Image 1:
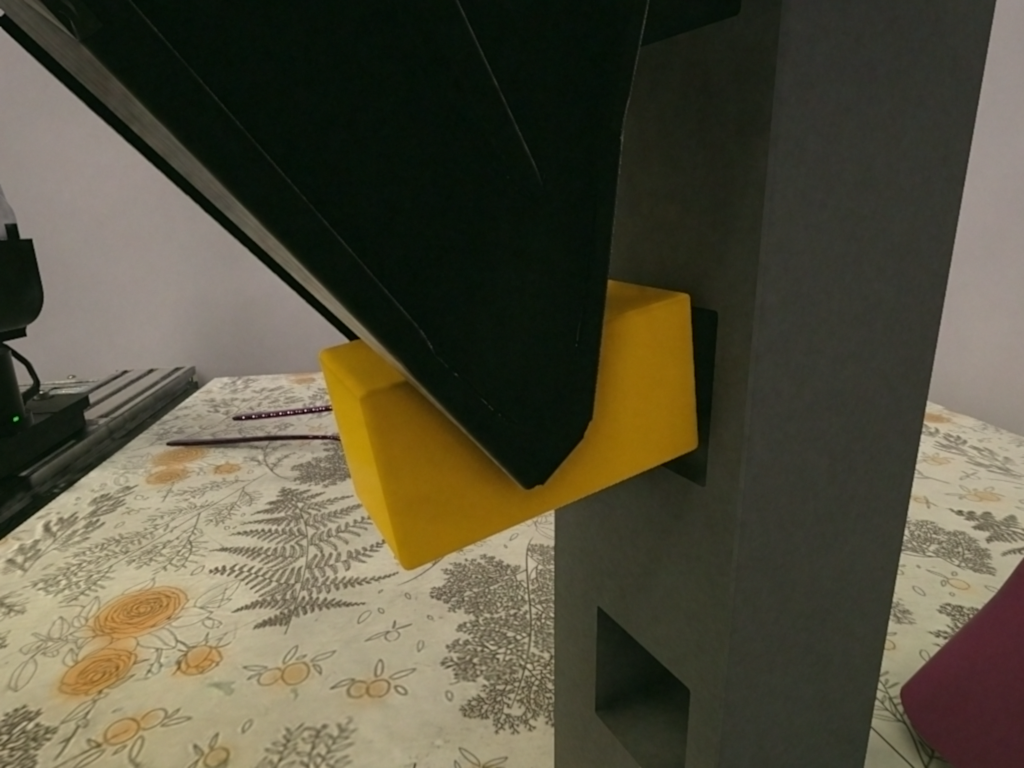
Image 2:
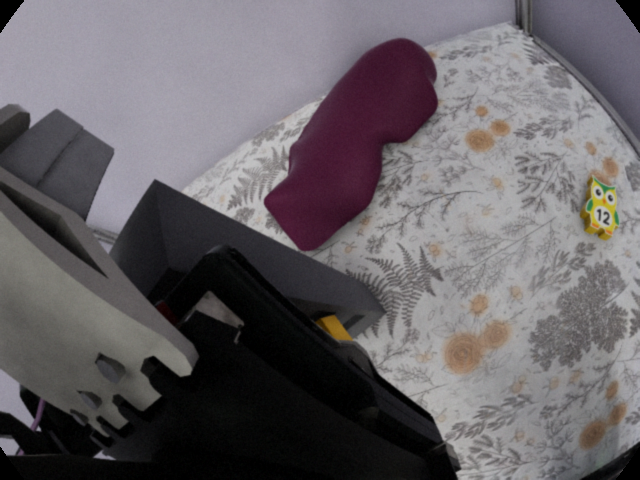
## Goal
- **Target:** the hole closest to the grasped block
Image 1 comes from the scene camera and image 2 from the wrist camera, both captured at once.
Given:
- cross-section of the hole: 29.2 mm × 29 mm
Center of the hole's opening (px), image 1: (651, 381)
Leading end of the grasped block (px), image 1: (644, 356)
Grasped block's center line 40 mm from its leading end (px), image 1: (422, 432)
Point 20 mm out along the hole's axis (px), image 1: (554, 399)
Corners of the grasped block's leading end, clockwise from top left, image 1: (594, 275), (692, 292), (701, 448), (608, 404)
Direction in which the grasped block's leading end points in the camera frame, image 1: [0.88, -0.29, 0.39]
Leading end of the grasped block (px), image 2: (312, 327)
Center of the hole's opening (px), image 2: (311, 324)
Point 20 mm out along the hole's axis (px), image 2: (327, 350)
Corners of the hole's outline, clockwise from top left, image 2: (283, 337), (317, 310), (336, 312), (306, 336)
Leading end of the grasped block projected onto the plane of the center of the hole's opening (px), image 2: (309, 322)
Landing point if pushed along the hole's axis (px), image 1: (661, 353)

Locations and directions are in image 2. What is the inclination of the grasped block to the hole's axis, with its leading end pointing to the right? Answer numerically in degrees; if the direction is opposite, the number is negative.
-3

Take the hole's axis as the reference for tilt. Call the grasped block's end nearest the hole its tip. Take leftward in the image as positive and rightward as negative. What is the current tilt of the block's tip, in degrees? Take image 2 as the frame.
3°

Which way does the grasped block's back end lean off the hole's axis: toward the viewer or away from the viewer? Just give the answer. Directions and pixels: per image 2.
Away

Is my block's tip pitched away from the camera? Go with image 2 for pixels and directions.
No.

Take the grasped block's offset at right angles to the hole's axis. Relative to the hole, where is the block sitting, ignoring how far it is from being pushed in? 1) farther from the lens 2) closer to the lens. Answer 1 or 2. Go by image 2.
2

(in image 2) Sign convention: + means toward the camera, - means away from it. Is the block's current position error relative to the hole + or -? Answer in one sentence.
The error is +.

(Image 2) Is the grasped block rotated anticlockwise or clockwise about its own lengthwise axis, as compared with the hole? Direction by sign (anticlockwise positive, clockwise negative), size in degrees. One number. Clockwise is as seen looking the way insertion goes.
0

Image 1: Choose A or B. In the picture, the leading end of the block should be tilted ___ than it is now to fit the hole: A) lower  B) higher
A

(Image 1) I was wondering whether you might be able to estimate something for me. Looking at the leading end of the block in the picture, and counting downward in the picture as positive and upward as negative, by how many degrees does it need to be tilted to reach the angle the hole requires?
+8°
